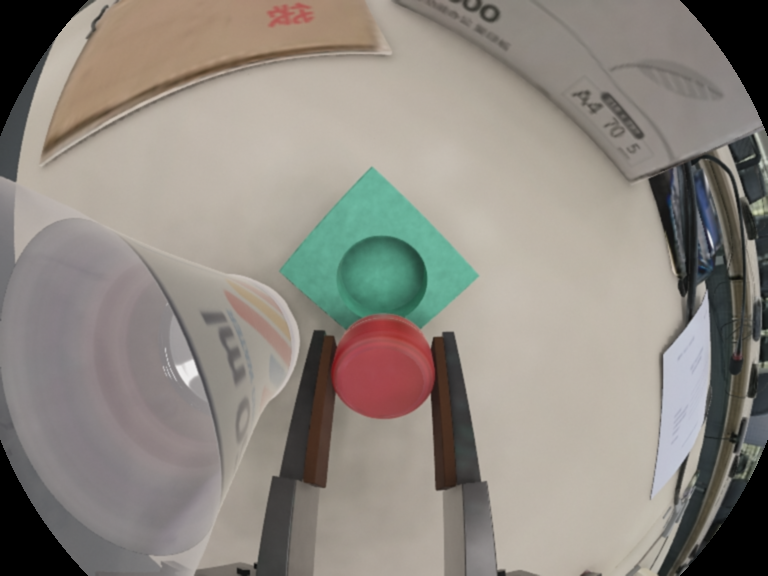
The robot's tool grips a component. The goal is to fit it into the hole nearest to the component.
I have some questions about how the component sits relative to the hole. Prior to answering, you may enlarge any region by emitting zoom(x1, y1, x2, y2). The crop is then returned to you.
zoom(270, 190, 530, 450)
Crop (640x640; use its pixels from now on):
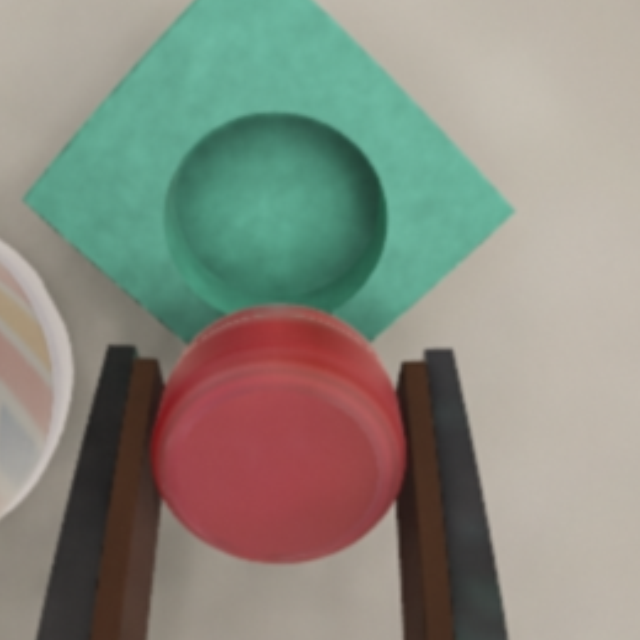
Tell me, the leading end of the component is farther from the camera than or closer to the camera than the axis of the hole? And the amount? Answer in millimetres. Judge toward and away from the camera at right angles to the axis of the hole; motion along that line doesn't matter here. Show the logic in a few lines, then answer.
Leading end at (280, 407), hole at (275, 224)
Gap along the axis ≈ 14.2 mm
Pushed straight in, it lands at (281, 358)
Its miss has a component of 133.9 px farther from the camera
Scale that way ≈ 5.95 px/mm
Offset = 133.9 / 5.95 = 22.5 mm
Final answer: Farther, 22.5 mm
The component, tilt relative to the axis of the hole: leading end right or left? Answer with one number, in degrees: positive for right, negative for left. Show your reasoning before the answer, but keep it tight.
Leading end at (280, 407)
10 mm back along its center line: (278, 443)
If it were straight, that would be at (278, 448)
The difference has a component of 0.5 px left
At about 7.73 px/mm, that's 0.5 / 7.73 = 0.1 mm
Its rear end leans asin(0.1 / 10) = 1° that way, so its leading end points right
Final answer: 1
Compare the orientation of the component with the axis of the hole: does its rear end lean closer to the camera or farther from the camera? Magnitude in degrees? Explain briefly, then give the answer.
Leading end at (280, 407)
10 mm back along its center line: (278, 443)
If it were straight, that would be at (278, 448)
The difference has a component of 5.1 px closer to the camera
At about 6.12 px/mm, that's 5.1 / 6.12 = 0.8 mm
Its rear end leans asin(0.8 / 10) = 5° that way, so its leading end points farther from the camera
Final answer: Closer, 5°
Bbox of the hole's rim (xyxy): [164, 112, 387, 325]
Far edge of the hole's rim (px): (270, 325)
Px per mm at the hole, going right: 6.8
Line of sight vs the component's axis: 29°
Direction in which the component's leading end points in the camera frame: [0.02, -0.26, 0.97]
